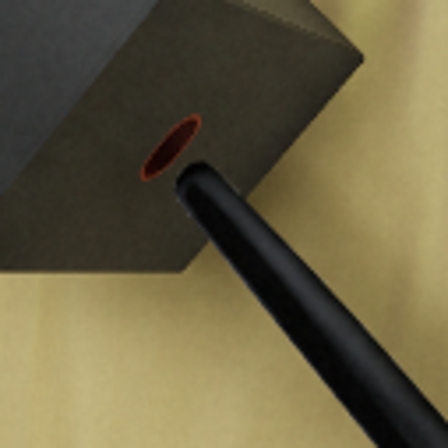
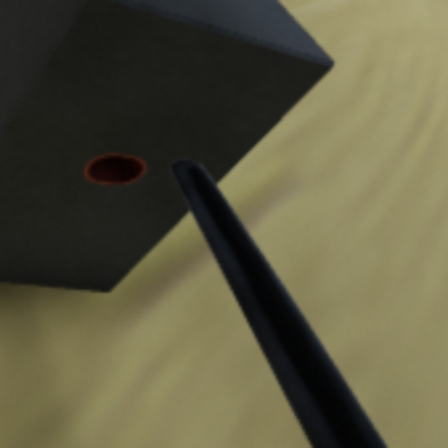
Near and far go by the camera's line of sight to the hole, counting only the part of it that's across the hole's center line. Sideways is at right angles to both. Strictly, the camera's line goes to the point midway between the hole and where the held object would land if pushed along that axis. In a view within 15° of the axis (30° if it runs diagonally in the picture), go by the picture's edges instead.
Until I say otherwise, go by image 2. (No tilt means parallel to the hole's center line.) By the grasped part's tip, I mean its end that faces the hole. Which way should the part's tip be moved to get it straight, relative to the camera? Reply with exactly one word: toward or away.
toward

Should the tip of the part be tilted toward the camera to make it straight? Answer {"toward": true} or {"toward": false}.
{"toward": true}

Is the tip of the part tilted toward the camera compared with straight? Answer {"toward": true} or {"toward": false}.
{"toward": false}

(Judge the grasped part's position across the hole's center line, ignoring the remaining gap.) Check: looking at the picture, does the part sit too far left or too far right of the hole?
Too far right

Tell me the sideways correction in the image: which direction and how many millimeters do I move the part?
Left, 7.1 mm

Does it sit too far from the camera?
No.

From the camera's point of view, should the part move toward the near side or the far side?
Toward the far side.
